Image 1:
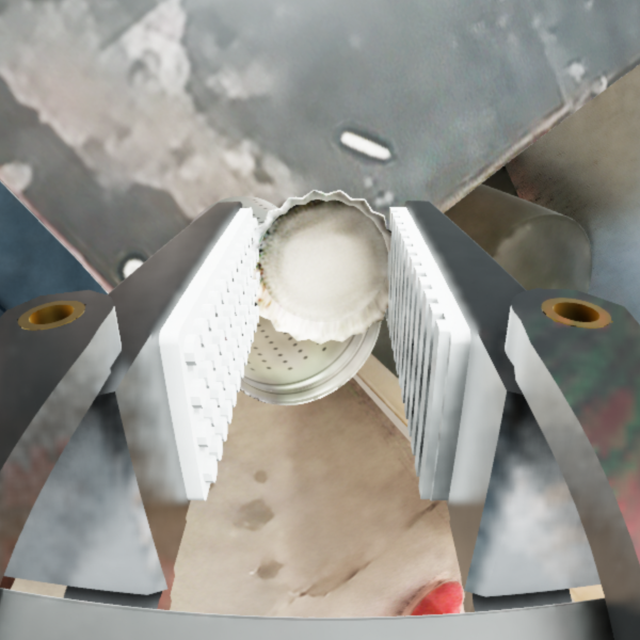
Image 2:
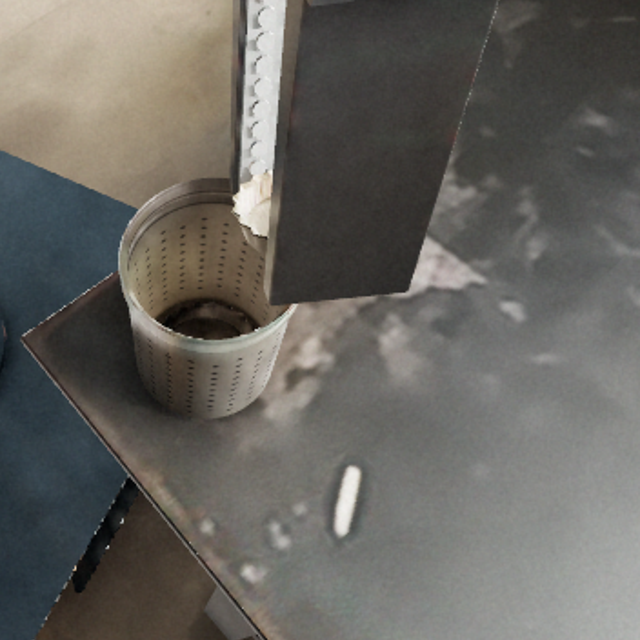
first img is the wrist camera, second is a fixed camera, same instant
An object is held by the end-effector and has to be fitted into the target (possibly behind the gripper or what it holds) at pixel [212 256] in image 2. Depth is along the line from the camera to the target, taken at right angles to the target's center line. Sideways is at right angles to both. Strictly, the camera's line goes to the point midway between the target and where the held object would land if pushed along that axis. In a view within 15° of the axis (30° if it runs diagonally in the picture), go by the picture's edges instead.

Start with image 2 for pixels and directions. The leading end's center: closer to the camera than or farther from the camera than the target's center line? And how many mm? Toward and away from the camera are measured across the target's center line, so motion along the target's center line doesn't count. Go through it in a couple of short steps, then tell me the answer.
Image 2: leading end at (311, 229), target at (212, 256)
Image 1: leading end at (323, 260), target at (303, 329)
Let g be the gap along the axis, d the offset away from image 2's camera, and s the offset to the right in image 2
s ≈ 17.3 mm
In image 2 it looks 6.1 mm out along the axis: 0.5 g + 0.86 d - 0.1 s = 6.1
In image 1 it looks -7.4 mm out along the axis: 0.55 g - 0.67 d - 0.49 s = -7.4
Solving: g = 7.6 mm, d = 4.7 mm
=> 4.7 mm farther
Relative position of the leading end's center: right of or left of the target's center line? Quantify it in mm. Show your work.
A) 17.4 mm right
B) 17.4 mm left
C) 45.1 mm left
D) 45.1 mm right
Leading end at (311, 229), target at (212, 256)
Gap along the axis ≈ 7.7 mm
Pushed straight in, it lands at (304, 250)
Its miss has a component of 89.2 px right
Scale that way ≈ 5.14 px/mm
Offset = 89.2 / 5.14 = 17.4 mm
=> A
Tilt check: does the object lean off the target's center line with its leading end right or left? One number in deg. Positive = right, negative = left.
7
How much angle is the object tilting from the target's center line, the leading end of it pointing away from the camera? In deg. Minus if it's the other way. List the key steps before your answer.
Leading end at (311, 229)
10 mm back along its center line: (316, 182)
If it were straight, that would be at (320, 198)
The difference has a component of 18.5 px farther from the camera
At about 4.77 px/mm, that's 18.5 / 4.77 = 3.9 mm
Its back end leans asin(3.9 / 10) = 23° that way, so its leading end points closer to the camera
=> -23
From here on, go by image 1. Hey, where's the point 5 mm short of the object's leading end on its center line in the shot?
(323, 269)
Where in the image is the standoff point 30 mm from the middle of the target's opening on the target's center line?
(368, 403)
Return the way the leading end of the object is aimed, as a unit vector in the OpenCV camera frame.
[0.00, -0.49, 0.87]
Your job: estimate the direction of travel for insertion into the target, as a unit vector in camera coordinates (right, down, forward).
[-0.41, -0.45, 0.79]
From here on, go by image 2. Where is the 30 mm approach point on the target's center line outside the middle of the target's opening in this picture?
(220, 163)
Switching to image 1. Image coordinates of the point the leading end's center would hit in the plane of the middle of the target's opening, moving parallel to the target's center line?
(308, 248)
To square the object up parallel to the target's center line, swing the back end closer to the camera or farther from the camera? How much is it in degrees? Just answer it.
17° farther
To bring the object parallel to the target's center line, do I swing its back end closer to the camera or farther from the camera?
farther
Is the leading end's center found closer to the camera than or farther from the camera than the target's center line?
closer
